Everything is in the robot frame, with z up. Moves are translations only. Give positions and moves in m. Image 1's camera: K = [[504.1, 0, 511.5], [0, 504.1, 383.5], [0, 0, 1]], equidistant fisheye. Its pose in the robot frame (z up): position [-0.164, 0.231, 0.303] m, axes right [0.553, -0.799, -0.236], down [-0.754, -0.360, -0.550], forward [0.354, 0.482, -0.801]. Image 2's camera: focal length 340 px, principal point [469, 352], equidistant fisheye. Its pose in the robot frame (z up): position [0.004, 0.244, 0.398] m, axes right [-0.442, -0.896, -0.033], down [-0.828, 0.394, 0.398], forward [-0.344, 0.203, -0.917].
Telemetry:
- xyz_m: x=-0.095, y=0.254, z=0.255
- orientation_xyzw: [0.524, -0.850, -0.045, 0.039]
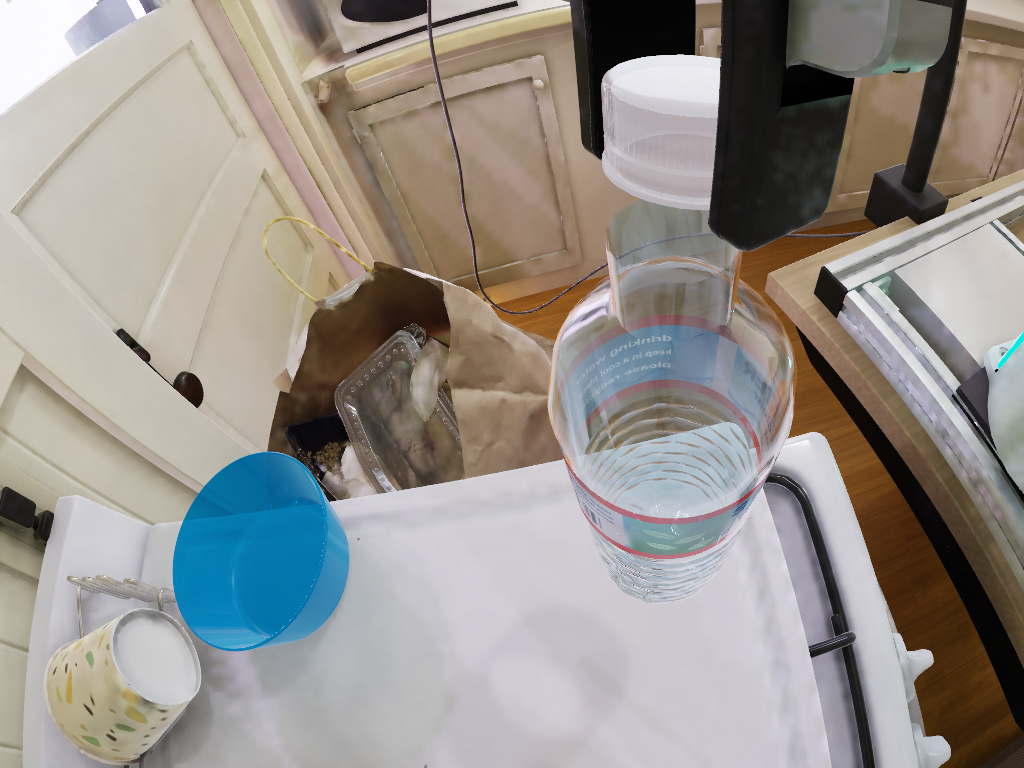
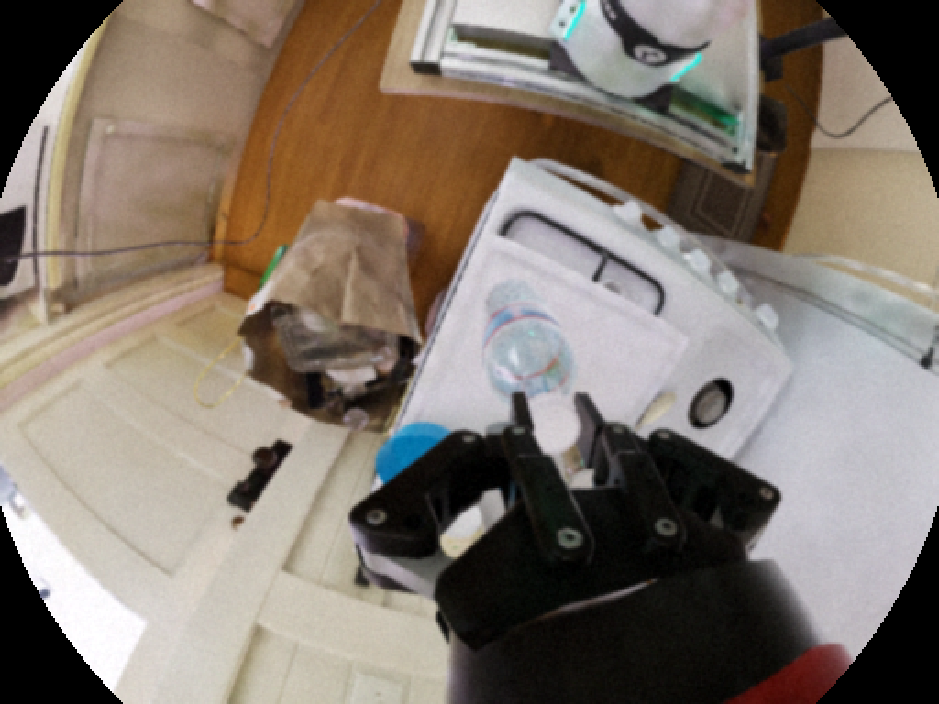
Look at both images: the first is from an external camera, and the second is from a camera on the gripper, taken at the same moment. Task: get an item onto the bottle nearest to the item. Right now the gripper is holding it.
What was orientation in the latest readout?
[0.524, -0.850, -0.045, 0.039]
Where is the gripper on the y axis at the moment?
0.254 m
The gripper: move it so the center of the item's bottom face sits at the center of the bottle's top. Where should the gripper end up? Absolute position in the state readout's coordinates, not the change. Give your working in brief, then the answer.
Now at x=-0.095, y=0.254, z=0.255
Move by x=-0.003, y=0.002, z=-0.014
x: -0.095 - 0.003 = -0.098
y: 0.254 + 0.002 = 0.256
z: 0.255 - 0.014 = 0.241
Answer: x=-0.098, y=0.256, z=0.241
